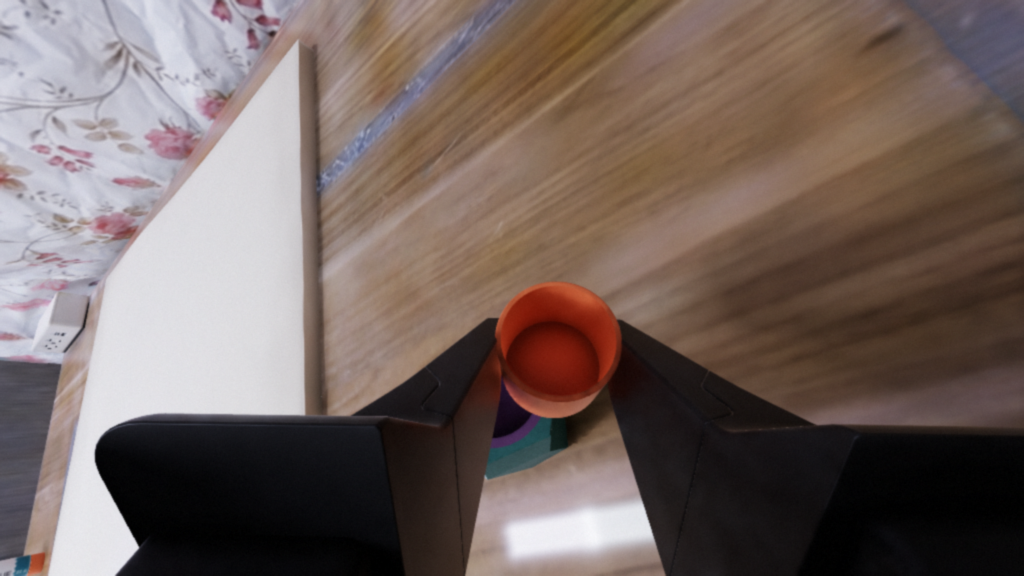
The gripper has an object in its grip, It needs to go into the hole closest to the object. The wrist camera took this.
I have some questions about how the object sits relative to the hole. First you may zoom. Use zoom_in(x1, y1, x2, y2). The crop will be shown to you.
zoom_in(420, 190, 720, 490)
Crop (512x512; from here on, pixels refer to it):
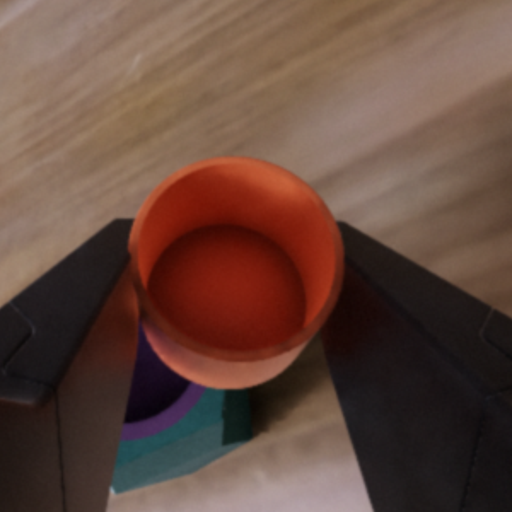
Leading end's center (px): (224, 301)
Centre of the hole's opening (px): (124, 345)
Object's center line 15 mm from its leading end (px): (230, 274)
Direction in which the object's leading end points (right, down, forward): [0.03, 0.44, 0.90]
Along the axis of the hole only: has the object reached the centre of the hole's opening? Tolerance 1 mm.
No
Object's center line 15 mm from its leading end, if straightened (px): (227, 259)
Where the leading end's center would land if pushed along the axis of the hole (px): (221, 370)
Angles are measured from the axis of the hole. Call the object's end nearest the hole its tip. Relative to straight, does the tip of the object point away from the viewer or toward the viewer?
away
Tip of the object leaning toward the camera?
No
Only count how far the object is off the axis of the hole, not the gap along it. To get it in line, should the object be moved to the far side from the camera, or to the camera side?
To the far side from the camera, 8 mm.
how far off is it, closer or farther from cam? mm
closer, 8 mm
